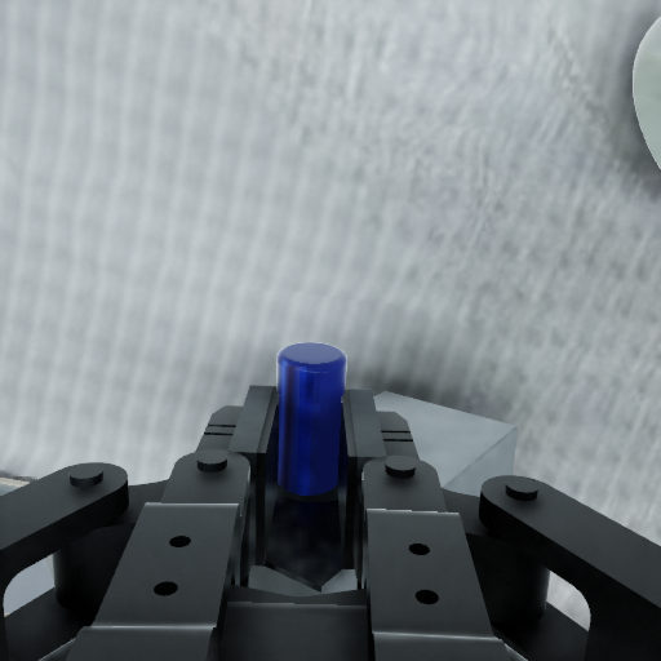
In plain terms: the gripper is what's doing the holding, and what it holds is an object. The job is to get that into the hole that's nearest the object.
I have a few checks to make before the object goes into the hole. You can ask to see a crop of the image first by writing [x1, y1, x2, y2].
[220, 300, 450, 530]
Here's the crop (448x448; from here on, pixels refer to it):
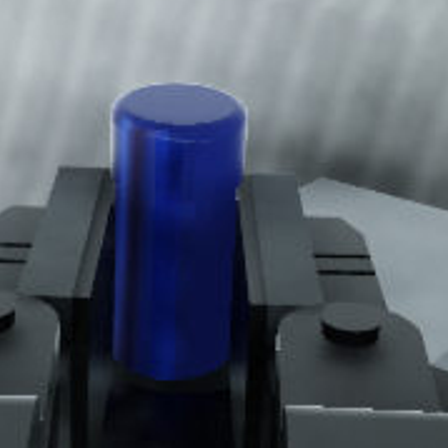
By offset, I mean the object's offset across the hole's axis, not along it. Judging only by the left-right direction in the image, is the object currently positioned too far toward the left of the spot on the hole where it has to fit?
Yes
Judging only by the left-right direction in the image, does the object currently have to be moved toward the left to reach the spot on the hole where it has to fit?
No
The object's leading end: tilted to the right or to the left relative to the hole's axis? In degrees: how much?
0 degrees
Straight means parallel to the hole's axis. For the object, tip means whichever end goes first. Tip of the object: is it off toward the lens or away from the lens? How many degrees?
Away from the lens, 4°
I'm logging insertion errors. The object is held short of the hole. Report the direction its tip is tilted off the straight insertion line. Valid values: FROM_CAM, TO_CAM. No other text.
FROM_CAM
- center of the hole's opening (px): (184, 352)
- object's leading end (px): (170, 346)
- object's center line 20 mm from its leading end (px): (176, 189)
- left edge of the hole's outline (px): (100, 349)
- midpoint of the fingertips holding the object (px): (174, 275)
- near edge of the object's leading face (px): (169, 380)
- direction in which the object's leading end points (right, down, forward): [-0.04, 0.94, 0.34]
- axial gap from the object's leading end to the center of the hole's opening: 0.8 mm
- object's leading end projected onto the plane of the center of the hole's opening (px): (170, 353)
